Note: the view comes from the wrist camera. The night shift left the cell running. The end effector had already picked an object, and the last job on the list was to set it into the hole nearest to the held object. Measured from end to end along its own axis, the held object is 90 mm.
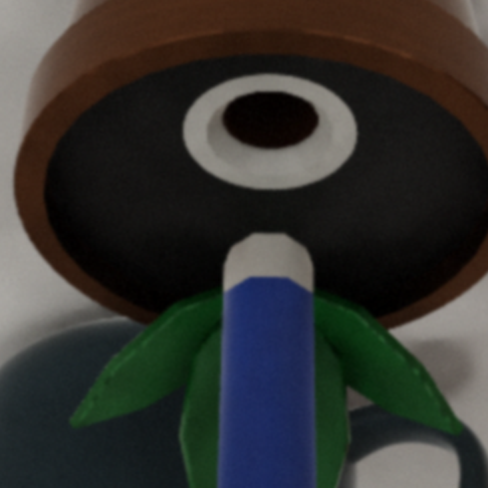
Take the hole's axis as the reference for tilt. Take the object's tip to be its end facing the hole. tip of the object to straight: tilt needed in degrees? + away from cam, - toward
-3°
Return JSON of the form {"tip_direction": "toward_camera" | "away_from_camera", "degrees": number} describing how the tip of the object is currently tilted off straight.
{"tip_direction": "away_from_camera", "degrees": 3}
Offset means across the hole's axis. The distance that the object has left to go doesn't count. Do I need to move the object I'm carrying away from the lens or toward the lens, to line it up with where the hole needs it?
I need to move it away from the lens.
